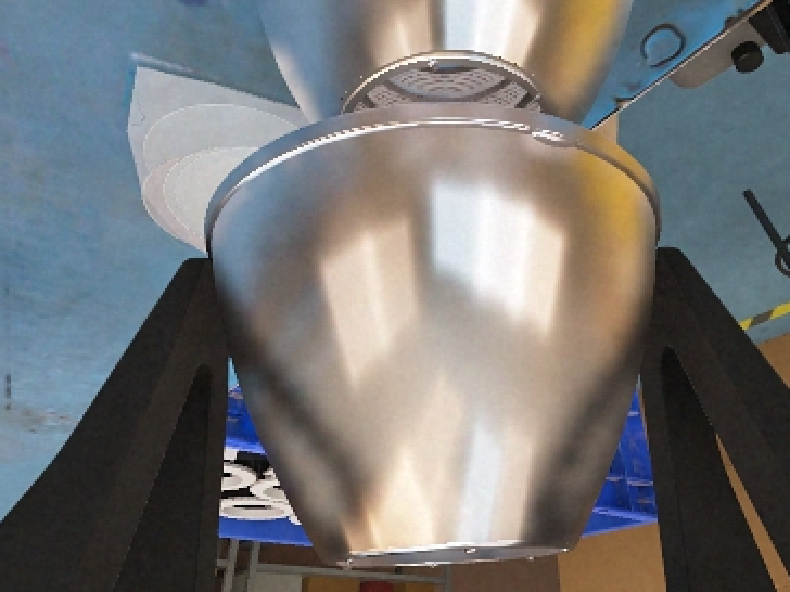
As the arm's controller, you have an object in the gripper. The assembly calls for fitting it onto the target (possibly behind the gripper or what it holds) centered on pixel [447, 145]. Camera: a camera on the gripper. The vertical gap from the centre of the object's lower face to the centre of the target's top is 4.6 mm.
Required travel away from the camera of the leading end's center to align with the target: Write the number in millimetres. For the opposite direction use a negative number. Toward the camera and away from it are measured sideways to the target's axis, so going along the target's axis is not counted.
-20.1

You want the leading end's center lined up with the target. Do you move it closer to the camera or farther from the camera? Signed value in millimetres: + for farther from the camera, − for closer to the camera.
-20.1

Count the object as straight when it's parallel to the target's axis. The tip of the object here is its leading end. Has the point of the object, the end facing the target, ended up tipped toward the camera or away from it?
Toward the camera

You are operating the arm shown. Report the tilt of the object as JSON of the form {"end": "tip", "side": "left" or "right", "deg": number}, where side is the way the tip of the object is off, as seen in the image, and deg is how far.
{"end": "tip", "side": "left", "deg": 2}

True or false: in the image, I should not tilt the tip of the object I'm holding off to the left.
True
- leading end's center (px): (436, 251)
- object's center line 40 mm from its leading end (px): (448, 516)
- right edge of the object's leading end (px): (651, 242)
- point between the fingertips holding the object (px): (437, 267)
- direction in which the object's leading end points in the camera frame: [-0.05, -0.86, 0.50]
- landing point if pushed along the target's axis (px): (436, 228)
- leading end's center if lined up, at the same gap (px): (448, 170)
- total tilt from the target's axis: 5°
